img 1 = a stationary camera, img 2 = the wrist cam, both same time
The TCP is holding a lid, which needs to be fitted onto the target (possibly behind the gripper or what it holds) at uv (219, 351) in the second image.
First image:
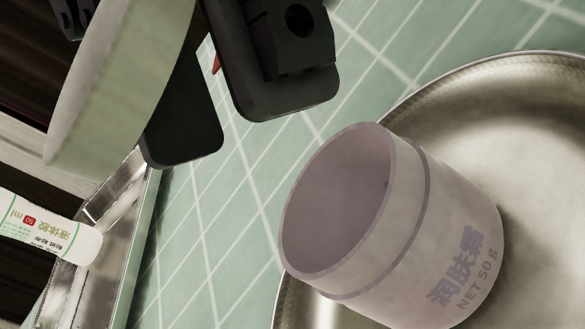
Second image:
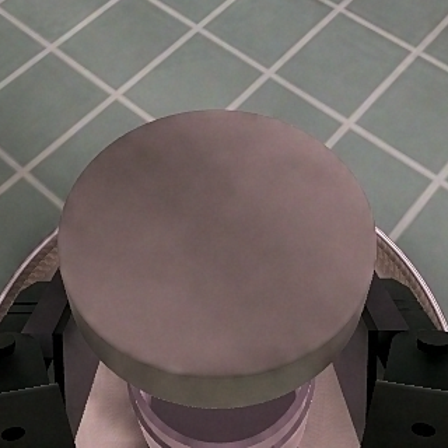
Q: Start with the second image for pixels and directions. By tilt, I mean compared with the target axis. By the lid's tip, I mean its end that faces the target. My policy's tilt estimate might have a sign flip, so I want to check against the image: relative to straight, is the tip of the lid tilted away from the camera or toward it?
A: The tip is tilted toward the camera.

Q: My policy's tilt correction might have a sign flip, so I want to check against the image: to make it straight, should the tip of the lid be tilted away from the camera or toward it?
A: The tip should be tilted away from the camera.

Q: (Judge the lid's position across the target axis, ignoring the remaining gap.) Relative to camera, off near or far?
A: Near

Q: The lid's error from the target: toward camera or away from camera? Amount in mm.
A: Toward camera, 4.4 mm.
